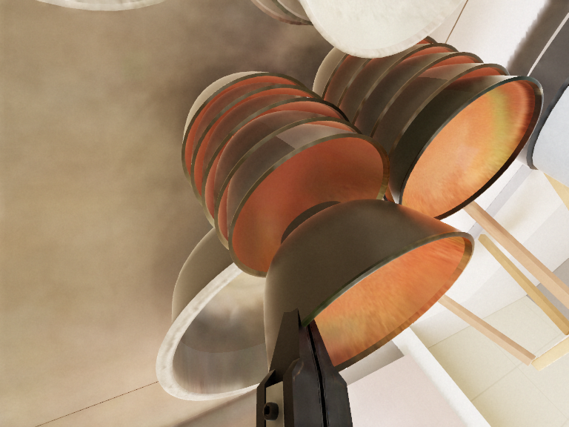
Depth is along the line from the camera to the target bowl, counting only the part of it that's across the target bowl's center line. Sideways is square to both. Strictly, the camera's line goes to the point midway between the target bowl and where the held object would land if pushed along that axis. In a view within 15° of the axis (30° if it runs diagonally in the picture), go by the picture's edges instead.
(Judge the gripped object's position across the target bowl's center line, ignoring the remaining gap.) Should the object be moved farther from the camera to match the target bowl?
Yes
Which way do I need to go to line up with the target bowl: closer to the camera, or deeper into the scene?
Deeper into the scene.
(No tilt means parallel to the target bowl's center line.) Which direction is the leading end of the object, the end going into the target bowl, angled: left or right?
right
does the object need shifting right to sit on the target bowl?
yes
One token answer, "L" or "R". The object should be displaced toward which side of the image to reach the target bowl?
R
